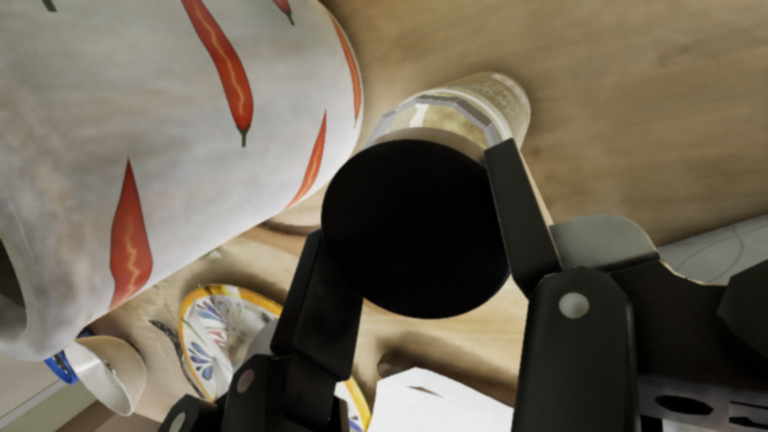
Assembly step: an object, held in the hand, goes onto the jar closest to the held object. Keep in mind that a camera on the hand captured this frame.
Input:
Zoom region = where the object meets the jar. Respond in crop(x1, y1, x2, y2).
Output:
crop(260, 50, 630, 420)
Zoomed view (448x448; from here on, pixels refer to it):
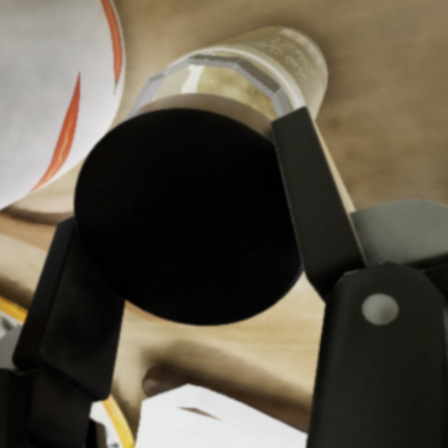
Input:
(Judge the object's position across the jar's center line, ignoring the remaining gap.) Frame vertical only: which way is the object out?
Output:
Toward the bottom
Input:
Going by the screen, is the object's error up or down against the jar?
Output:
The error is down on the screen.
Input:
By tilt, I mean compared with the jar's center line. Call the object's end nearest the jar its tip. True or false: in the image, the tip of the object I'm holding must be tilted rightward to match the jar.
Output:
True
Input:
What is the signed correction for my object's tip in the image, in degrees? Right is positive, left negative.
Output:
7.0°
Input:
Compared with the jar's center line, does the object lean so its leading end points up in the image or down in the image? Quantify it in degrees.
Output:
0.0 degrees
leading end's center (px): (195, 203)
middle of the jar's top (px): (202, 148)
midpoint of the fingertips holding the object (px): (190, 193)
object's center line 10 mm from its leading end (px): (185, 223)
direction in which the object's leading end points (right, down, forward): [0.31, -0.41, 0.86]
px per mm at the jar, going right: 3.8
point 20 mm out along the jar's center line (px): (172, 175)
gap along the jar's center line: 1.5 cm
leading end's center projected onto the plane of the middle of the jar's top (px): (214, 180)
